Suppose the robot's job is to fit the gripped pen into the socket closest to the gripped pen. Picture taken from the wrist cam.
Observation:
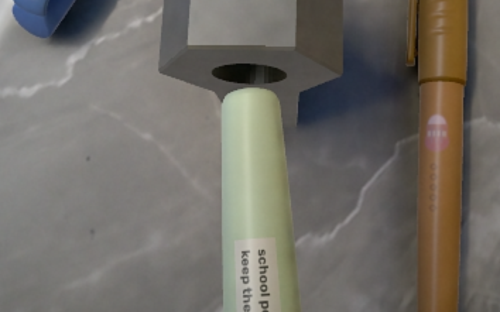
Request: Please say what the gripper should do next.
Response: Tilt the gripped pen's rear end 5° left and 9° away from the camera, pivoting on its leading end. Shift the gripped pen 9.9 mm away from the camera. Then guide it straight in.
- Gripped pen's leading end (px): (250, 94)
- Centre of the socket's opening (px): (249, 74)
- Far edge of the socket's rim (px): (248, 84)
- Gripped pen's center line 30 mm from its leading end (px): (261, 282)
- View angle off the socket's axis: 74°
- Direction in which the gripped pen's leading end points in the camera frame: [-0.06, -0.93, 0.36]
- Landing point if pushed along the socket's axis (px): (251, 59)
